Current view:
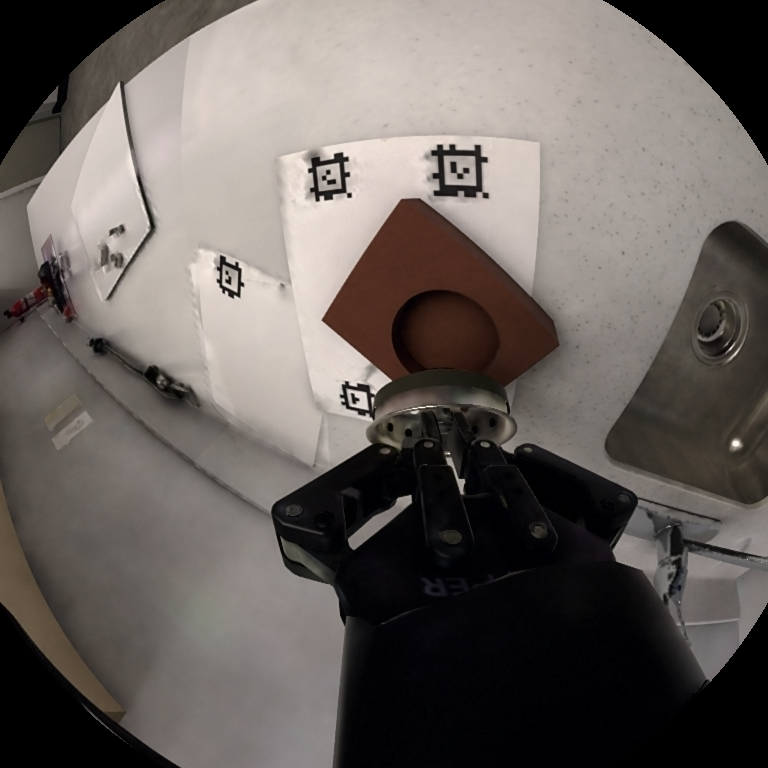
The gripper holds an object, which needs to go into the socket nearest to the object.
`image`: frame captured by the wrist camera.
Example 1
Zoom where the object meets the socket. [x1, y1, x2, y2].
[330, 290, 550, 510]
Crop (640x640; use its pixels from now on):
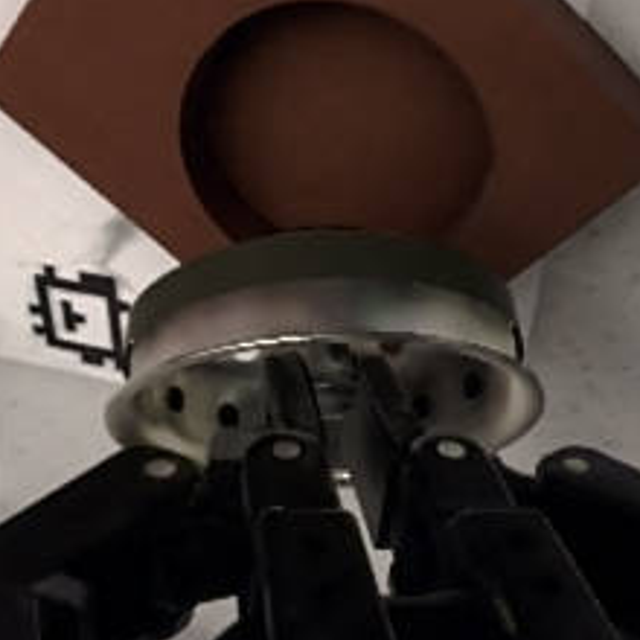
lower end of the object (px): (319, 281)
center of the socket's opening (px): (330, 155)
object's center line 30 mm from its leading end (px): (325, 423)
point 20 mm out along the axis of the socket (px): (310, 195)
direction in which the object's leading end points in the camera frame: [0.04, -0.87, 0.49]
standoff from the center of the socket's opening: 44 mm
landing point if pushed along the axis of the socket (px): (361, 180)
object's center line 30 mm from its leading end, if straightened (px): (277, 376)
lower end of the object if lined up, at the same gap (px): (281, 252)
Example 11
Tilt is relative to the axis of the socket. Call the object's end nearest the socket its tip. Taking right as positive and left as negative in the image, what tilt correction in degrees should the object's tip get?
24°
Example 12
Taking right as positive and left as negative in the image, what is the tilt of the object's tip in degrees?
-24°
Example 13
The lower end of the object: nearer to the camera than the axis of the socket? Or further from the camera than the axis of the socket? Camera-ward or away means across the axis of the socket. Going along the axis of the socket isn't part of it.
further
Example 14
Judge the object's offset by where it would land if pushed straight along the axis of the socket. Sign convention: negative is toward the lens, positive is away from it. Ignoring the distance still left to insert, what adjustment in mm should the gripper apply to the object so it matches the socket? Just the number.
-3
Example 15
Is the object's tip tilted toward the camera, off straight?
Yes.
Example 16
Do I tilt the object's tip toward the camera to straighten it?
No.
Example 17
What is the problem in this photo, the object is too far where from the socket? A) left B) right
B
